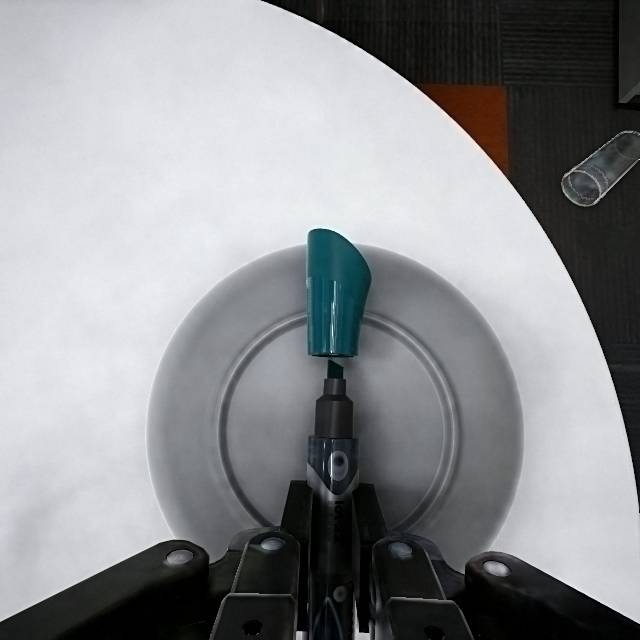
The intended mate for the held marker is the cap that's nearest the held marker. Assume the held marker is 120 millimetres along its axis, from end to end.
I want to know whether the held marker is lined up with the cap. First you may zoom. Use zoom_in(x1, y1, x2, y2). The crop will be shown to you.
zoom_in(270, 330, 390, 450)
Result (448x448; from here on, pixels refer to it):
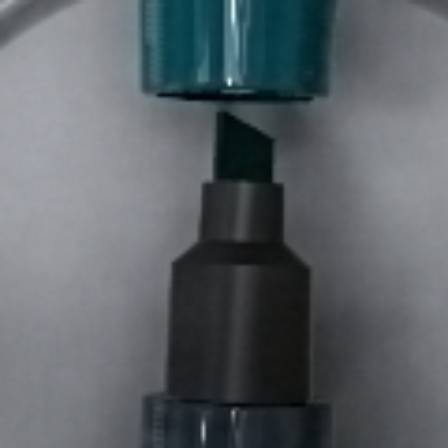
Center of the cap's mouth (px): (234, 96)
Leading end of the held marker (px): (236, 112)
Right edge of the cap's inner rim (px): (314, 99)
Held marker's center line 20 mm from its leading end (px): (229, 346)
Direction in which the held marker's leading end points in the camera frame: [0.03, -0.98, 0.19]
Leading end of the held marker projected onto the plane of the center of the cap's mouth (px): (236, 99)
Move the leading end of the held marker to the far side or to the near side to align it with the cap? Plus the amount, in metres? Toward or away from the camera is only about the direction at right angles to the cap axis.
Hard to tell from this view: somewhere between 0.0150 m to the near side and 0.0060 m to the far side. I'd look again from closer, or from another side.
